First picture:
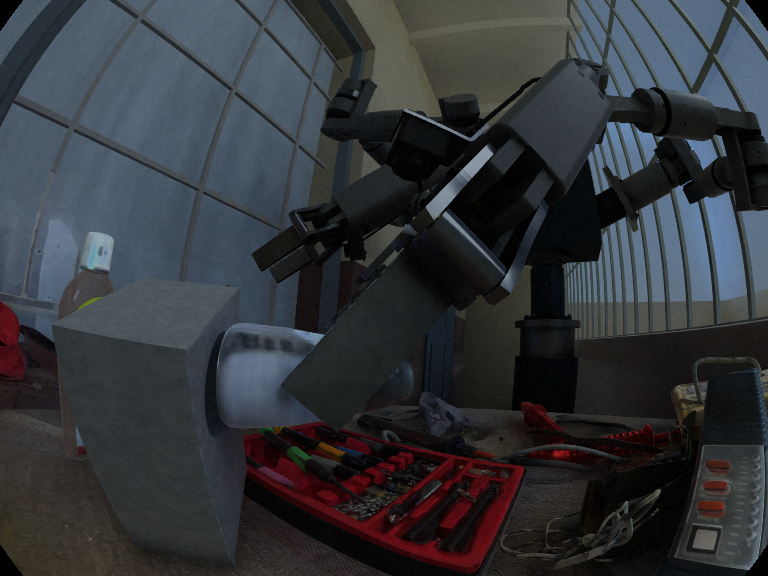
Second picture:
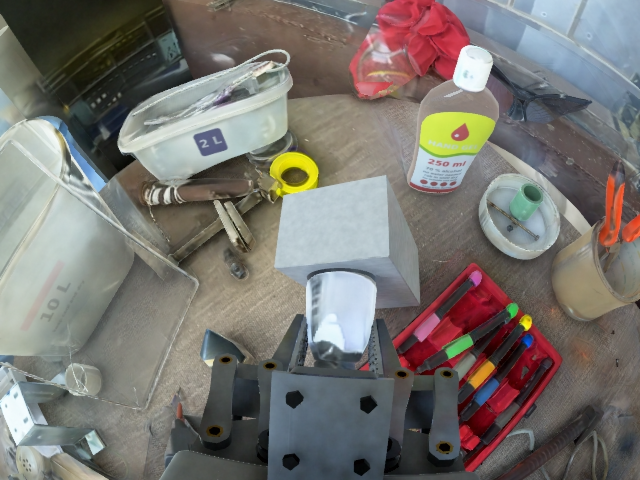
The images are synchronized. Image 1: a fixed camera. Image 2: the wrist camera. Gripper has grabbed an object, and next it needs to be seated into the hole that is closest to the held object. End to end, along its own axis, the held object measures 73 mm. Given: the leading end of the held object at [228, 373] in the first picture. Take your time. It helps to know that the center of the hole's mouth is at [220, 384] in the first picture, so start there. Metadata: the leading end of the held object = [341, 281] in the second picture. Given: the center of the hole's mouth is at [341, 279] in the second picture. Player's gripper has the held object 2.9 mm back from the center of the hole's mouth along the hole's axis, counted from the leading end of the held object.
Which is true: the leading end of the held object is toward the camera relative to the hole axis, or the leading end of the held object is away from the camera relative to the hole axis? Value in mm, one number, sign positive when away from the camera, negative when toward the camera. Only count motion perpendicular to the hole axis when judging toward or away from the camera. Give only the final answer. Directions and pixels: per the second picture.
-4.4

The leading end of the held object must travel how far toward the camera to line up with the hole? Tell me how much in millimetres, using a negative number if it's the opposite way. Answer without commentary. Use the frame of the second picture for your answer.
-4.4

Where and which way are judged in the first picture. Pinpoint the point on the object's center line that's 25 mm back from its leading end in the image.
[291, 379]

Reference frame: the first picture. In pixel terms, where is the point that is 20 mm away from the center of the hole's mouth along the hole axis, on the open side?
[270, 389]

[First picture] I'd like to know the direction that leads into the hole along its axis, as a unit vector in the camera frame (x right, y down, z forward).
[-0.96, -0.10, -0.25]

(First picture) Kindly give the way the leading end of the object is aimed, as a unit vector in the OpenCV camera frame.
[-0.96, -0.08, -0.25]

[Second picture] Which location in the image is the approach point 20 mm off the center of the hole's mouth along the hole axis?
[339, 309]

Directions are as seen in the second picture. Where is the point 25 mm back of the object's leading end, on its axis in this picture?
[339, 320]

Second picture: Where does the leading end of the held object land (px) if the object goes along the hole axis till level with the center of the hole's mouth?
[341, 276]

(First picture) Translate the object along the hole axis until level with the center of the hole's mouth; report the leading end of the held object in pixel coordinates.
[221, 373]
